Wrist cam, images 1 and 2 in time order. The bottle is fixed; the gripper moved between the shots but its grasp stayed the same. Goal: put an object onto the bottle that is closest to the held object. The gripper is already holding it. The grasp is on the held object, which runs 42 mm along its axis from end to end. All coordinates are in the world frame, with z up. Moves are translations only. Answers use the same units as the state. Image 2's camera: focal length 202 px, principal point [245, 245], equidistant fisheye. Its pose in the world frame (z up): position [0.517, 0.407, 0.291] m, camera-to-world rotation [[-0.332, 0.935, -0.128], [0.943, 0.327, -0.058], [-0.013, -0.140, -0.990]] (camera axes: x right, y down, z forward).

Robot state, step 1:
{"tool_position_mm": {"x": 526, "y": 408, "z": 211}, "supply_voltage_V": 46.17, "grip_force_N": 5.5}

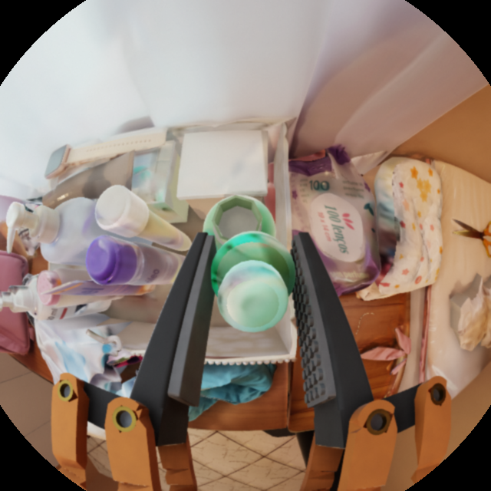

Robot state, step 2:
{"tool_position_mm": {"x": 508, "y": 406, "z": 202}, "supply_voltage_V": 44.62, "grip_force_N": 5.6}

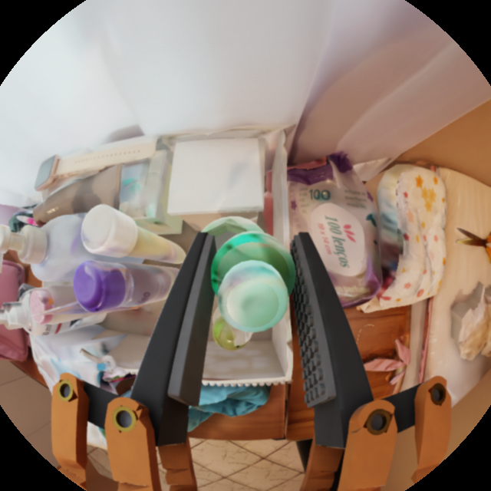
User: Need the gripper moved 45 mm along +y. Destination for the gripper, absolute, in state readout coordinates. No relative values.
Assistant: {"x": 508, "y": 451, "z": 202}
